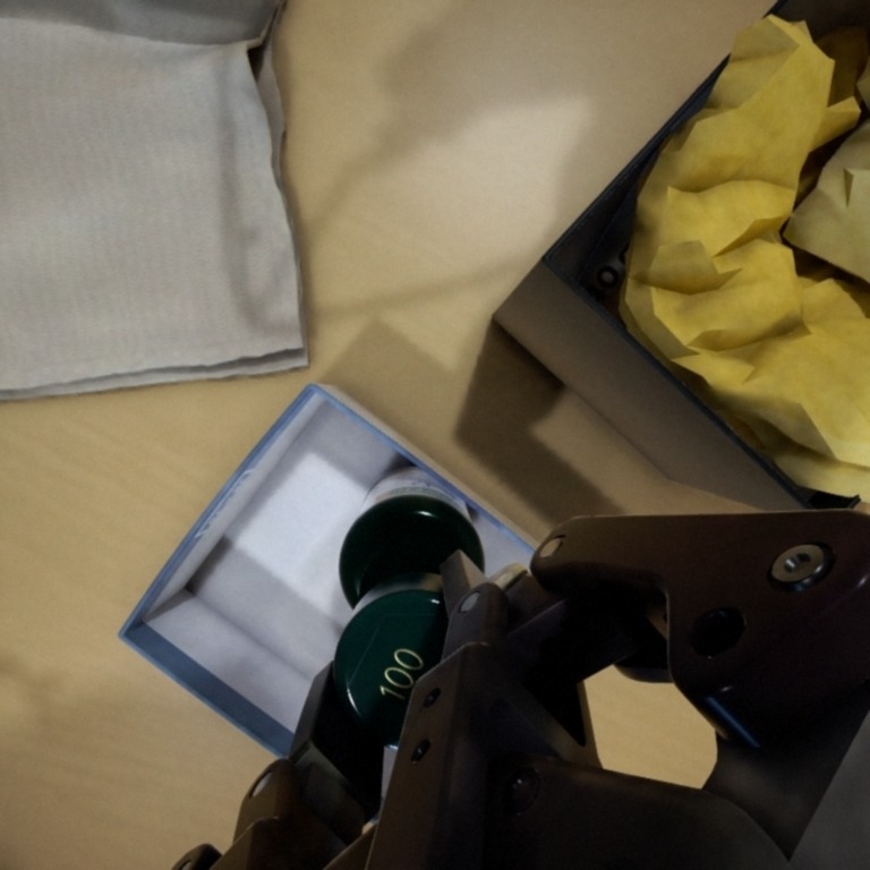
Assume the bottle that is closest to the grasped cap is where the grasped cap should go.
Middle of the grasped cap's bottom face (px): [418, 644]
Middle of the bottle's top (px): [411, 594]
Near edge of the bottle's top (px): [412, 543]
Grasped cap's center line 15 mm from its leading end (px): [416, 669]
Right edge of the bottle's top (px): [463, 595]
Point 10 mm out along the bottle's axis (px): [410, 607]
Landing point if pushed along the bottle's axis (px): [418, 619]
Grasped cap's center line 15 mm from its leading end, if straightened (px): [418, 671]

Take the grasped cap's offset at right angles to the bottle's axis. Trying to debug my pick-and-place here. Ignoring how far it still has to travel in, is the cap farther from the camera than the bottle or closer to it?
Farther

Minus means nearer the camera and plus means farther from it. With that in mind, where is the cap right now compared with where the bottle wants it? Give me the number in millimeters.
+7.6 mm

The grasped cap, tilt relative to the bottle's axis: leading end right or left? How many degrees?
Right, 2.5°

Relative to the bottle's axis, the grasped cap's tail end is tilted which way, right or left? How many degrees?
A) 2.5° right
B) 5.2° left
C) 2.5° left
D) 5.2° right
C

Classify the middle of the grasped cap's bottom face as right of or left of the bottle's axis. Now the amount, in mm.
Right, 2.4 mm

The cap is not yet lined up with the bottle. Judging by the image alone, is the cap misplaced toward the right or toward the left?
Toward the right

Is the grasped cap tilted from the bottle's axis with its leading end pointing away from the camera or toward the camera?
Away

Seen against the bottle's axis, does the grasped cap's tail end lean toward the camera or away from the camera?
Toward
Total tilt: 3.1°
